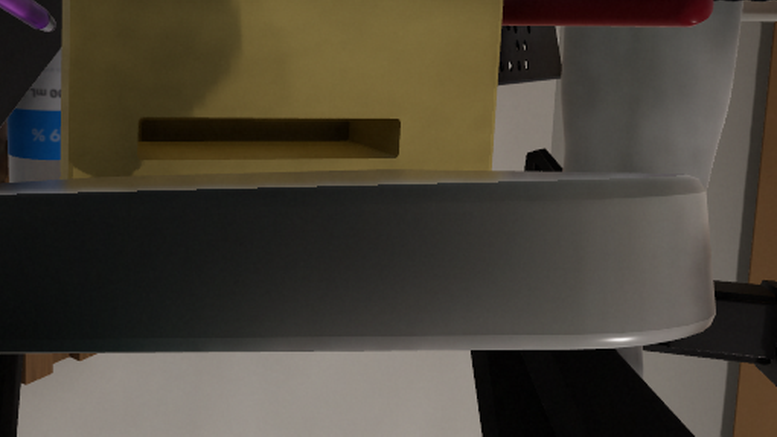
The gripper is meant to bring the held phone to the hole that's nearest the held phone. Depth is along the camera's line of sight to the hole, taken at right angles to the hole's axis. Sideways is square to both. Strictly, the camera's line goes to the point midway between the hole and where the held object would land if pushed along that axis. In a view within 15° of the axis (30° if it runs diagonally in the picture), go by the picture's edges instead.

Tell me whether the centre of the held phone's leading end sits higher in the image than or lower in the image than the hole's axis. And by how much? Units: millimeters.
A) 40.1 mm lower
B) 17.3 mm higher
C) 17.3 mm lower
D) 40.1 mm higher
C

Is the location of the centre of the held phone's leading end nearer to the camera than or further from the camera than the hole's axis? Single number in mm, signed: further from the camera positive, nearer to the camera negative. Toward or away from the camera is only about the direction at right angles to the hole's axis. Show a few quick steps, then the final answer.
Leading end at [244, 193], hole at [274, 138]
Gap along the axis ≈ 11.4 mm
Pushed straight in, it lands at [232, 185]
Its miss has a component of 12.4 px nearer to the camera
Scale that way ≈ 3.34 px/mm
Offset = 12.4 / 3.34 = 3.7 mm
So: -3.7

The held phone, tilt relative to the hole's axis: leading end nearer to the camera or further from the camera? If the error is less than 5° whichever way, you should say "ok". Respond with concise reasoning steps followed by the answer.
Leading end at [244, 193]
50 mm back along its center line: [239, 202]
If it were straight, that would be at [313, 245]
The difference has a component of 79.3 px nearer to the camera
At about 4.59 px/mm, that's 79.3 / 4.59 = 17.3 mm
Its tail end leans asin(17.3 / 50) = 20° that way, so its leading end points further from the camera
So: Further

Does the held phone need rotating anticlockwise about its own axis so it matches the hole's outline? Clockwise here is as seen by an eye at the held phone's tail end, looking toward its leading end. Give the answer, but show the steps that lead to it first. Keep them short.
Across its leading end, its midline runs from [132, 196] to [358, 190]
Matched to the hole, that would run from [132, 191] to [358, 196]
So it's rolled about 3° anticlockwise
So: No

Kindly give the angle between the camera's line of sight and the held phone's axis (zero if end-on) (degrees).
2°

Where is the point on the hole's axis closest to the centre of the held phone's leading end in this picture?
[287, 144]
